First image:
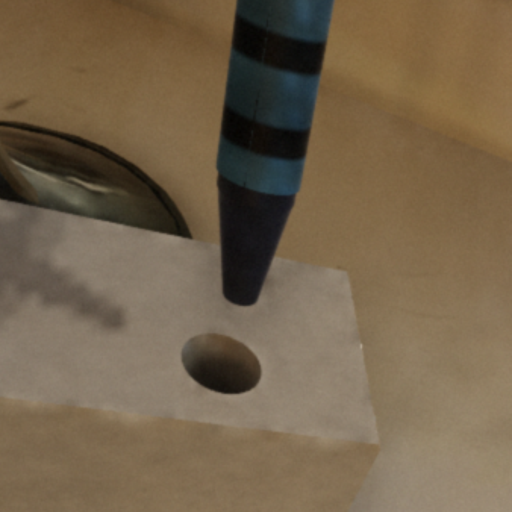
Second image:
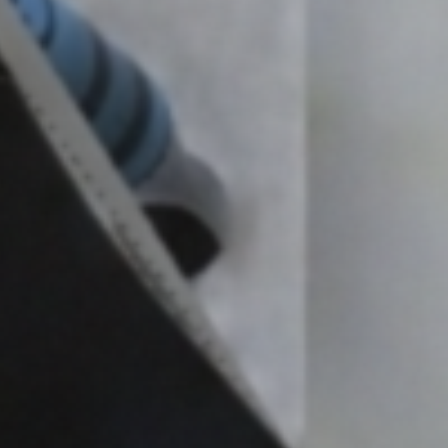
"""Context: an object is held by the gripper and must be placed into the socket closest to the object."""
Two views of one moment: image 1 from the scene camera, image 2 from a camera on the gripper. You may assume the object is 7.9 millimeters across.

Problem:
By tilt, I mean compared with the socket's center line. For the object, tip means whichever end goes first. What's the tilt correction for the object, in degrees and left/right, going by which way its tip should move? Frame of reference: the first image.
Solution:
7° left
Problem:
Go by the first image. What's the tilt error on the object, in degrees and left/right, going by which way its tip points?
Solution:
7° right
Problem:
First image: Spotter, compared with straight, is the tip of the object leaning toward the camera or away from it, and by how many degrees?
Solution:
Toward the camera, 16°
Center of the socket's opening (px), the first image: (221, 363)
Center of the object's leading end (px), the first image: (239, 300)
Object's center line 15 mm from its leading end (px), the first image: (262, 149)
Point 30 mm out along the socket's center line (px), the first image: (293, 122)
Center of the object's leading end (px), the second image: (166, 175)
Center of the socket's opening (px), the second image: (159, 214)
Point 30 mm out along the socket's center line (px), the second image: (164, 67)
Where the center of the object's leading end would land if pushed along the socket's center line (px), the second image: (164, 217)
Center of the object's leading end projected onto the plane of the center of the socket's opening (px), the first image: (220, 365)
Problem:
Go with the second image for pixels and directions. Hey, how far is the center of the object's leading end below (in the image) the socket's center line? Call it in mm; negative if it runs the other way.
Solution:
0.2
